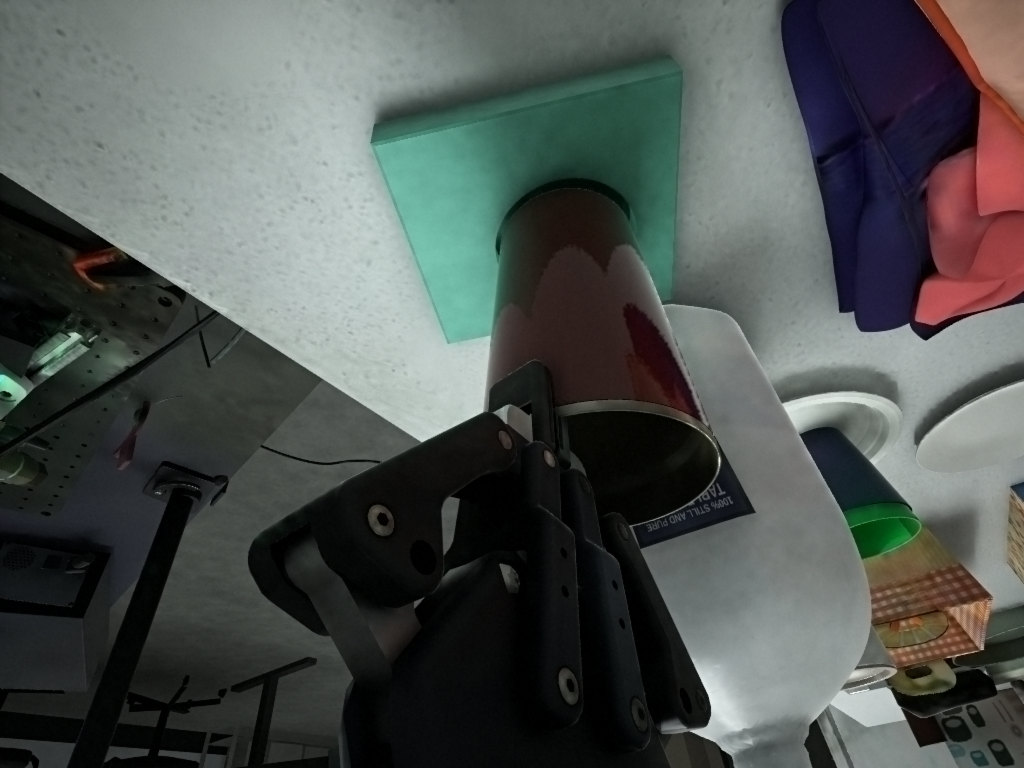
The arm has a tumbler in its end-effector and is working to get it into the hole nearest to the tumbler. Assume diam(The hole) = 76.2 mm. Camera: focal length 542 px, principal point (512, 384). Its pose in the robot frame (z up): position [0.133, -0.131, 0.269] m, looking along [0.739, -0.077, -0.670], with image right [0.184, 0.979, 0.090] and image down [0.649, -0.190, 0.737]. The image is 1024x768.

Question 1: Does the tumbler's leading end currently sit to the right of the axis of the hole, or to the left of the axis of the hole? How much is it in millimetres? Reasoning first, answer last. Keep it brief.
Leading end at (565, 245), hole at (566, 245)
Gap along the axis ≈ 4.7 mm
Pushed straight in, it lands at (564, 240)
Its miss has a component of 0.5 px left
Scale that way ≈ 1.89 px/mm
Offset = 0.5 / 1.89 = 0.3 mm
So: 0.3 mm left
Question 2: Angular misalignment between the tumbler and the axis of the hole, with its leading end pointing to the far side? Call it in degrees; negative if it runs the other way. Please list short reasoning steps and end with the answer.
Leading end at (565, 245)
50 mm back along its center line: (574, 310)
If it were straight, that would be at (582, 306)
The difference has a component of 2.1 px to the far side
At about 1.61 px/mm, that's 2.1 / 1.61 = 1.3 mm
Its back end leans asin(1.3 / 50) = 1° that way, so its leading end points to the near side
So: -1
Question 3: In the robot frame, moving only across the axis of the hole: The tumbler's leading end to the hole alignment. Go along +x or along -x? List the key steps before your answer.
Move right ≈ 0.3 mm, along [-0.12, 0.99, 0.00]
Move to the far side ≈ 3.4 mm, along [0.99, 0.12, 0.00]
x: 0.3 × -0.12 + 3.4 × 0.99 = 3.3 mm
So: +x
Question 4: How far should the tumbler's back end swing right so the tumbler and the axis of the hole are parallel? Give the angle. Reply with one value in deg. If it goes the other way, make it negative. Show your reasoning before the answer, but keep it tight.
Leading end at (565, 245)
50 mm back along its center line: (574, 310)
If it were straight, that would be at (582, 306)
The difference has a component of 9.1 px left
At about 2.16 px/mm, that's 9.1 / 2.16 = 4.2 mm
Its back end leans asin(4.2 / 50) = 5° that way, so its leading end points right
So: 5
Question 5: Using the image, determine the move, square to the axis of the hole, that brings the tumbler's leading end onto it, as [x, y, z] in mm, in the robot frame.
[3.3, 0.7, 0.0]
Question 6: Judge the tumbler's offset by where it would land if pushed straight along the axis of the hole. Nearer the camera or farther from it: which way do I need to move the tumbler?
Farther from it.
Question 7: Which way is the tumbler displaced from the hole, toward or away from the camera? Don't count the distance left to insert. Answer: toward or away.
toward
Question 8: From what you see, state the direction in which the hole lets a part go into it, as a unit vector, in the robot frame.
[0.00, 0.00, -1.00]
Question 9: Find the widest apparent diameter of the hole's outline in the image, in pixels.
144
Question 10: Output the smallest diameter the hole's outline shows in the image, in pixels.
119
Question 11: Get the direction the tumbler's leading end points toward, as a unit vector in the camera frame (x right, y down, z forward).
[-0.02, -0.77, 0.63]
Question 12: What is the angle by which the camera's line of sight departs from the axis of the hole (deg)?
35
